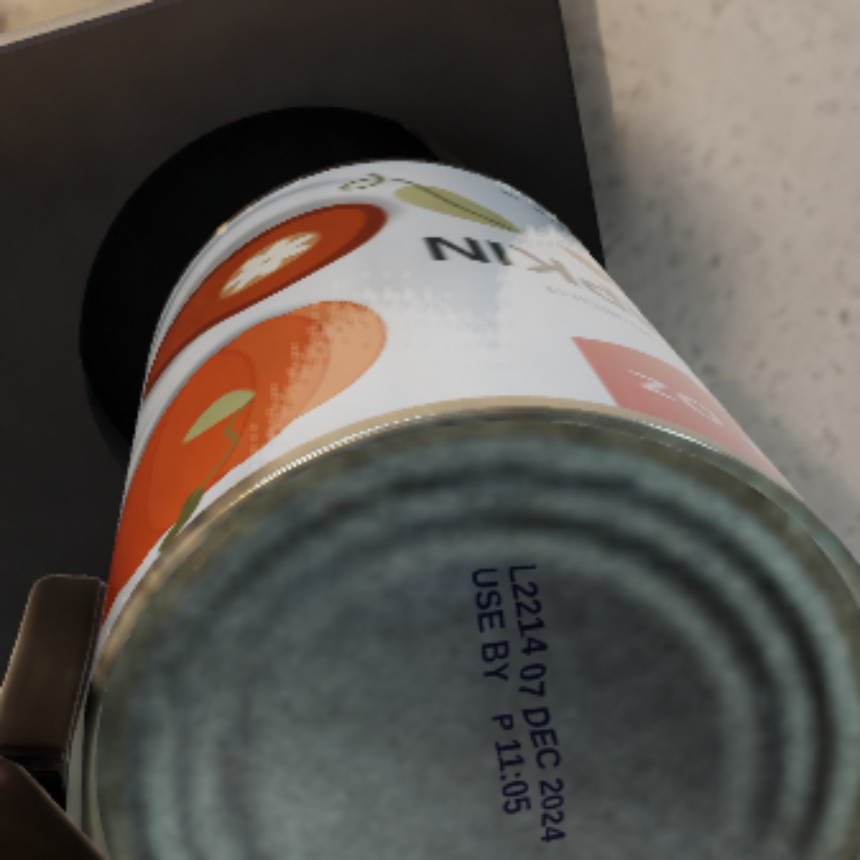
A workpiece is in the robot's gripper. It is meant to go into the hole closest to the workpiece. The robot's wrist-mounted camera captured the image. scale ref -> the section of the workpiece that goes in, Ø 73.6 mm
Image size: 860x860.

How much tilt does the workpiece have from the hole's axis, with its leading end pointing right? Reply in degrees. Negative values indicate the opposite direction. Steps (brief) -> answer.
Leading end at (384, 399)
50 mm back along its center line: (418, 527)
If it were straight, that would be at (472, 510)
The difference has a component of 52.1 px left
At about 7.9 px/mm, that's 52.1 / 7.9 = 6.6 mm
Its tail end leans asin(6.6 / 50) = 8° that way, so its leading end points right
Final answer: 8

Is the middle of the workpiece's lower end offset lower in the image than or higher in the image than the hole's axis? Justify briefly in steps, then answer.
Leading end at (384, 399), hole at (306, 340)
Gap along the axis ≈ 20.5 mm
Pushed straight in, it lands at (357, 365)
Its miss has a component of 27.2 px down in the image
Scale that way ≈ 5.93 px/mm
Offset = 27.2 / 5.93 = 4.6 mm
Final answer: lower

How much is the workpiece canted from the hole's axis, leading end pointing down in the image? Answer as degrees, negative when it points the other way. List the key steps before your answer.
Leading end at (384, 399)
50 mm back along its center line: (418, 527)
If it were straight, that would be at (472, 510)
The difference has a component of 16.5 px down in the image
At about 7.57 px/mm, that's 16.5 / 7.57 = 2.2 mm
Its tail end leans asin(2.2 / 50) = 3° that way, so its leading end points up in the image
Final answer: -3

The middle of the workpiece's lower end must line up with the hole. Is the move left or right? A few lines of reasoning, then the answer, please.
Leading end at (384, 399), hole at (306, 340)
Gap along the axis ≈ 20.5 mm
Pushed straight in, it lands at (357, 365)
Its miss has a component of 51.7 px right
Scale that way ≈ 5.99 px/mm
Offset = 51.7 / 5.99 = 8.6 mm
Final answer: left

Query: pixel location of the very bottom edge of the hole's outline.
(300, 551)

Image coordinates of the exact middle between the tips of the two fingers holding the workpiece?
(444, 650)

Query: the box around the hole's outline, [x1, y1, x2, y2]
[79, 106, 528, 550]

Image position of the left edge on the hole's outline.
(79, 345)

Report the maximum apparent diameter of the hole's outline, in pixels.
458

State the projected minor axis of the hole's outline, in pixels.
433

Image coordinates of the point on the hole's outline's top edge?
(313, 106)

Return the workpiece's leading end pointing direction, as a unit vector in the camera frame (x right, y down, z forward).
[0.03, -0.39, 0.92]

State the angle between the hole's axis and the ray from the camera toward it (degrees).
17

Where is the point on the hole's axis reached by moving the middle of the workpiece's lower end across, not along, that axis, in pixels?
(330, 372)

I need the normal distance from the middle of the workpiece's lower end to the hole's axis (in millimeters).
9.8

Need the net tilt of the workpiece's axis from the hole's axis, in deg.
8
